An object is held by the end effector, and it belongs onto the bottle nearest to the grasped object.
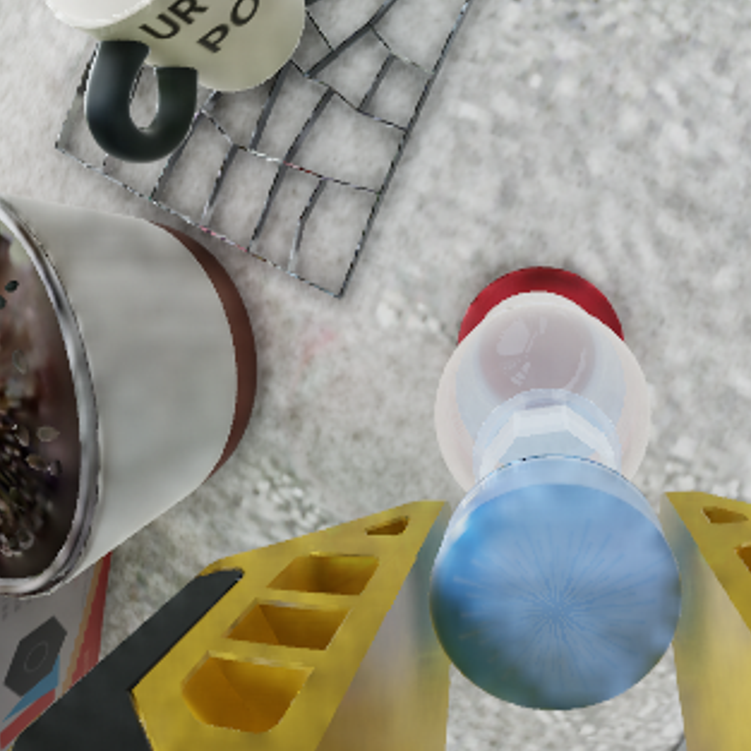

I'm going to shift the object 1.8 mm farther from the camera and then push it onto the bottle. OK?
No. That move goes the wrong way. Tilt the object's back end 6 deg farther from the camera, pivoting on its leading end. Move the object 1.8 mm closer to the camera. Then push it straight on.
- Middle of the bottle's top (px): (550, 491)
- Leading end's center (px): (554, 559)
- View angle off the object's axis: 19 deg
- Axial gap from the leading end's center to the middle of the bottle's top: 25.7 mm
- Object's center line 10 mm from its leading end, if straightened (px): (557, 590)
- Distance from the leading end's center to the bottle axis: 1.8 mm
